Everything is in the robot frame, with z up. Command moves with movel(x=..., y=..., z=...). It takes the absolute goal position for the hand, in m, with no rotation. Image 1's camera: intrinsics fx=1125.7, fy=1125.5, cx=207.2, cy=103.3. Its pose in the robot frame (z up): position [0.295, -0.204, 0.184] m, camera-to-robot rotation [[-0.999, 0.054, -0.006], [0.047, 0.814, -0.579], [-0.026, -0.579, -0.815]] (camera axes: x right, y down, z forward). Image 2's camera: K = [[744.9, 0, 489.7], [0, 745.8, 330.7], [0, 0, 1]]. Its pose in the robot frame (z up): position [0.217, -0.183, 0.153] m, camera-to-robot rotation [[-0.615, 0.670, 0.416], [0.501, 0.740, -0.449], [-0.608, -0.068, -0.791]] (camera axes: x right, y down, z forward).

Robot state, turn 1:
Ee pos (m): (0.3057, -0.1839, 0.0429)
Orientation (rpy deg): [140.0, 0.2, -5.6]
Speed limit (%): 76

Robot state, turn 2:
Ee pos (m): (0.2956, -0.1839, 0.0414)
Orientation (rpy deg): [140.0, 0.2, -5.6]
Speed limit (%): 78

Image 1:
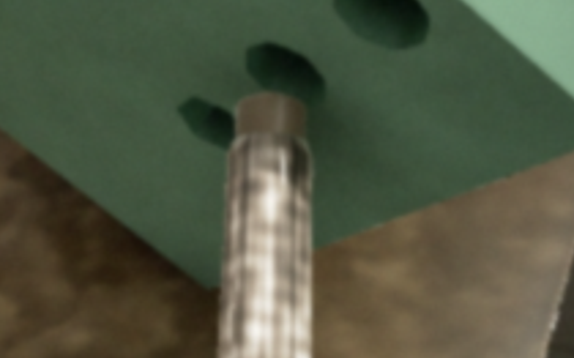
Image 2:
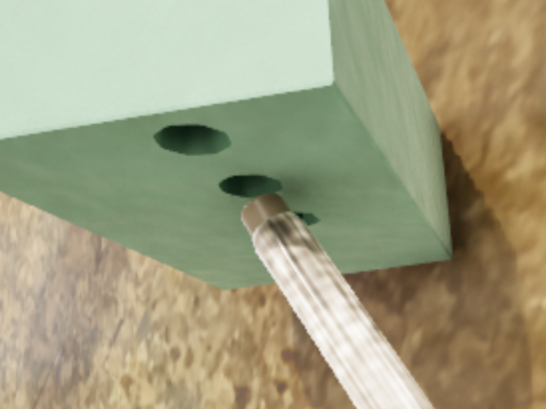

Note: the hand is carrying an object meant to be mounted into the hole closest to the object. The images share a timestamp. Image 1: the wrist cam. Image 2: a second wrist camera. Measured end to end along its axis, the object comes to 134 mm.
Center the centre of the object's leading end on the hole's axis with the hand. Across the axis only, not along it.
movel(x=0.2952, y=-0.1837, z=0.0432)
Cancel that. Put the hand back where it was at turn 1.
movel(x=0.3057, y=-0.1839, z=0.0429)
